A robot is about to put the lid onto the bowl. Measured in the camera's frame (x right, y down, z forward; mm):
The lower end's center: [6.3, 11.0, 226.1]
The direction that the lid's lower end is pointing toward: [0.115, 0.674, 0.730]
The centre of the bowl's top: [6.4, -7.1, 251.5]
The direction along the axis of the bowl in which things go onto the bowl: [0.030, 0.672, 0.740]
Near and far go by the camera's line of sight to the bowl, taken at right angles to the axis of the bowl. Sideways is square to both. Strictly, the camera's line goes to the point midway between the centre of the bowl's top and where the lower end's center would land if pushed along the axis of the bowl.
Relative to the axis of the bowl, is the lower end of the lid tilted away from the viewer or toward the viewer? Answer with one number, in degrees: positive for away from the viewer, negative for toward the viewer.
-0.4
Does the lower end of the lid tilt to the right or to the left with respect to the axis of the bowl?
Right
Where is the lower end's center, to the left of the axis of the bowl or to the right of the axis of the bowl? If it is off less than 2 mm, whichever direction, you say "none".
none
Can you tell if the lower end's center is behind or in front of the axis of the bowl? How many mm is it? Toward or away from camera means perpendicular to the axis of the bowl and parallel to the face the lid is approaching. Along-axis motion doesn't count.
In front, 30.4 mm
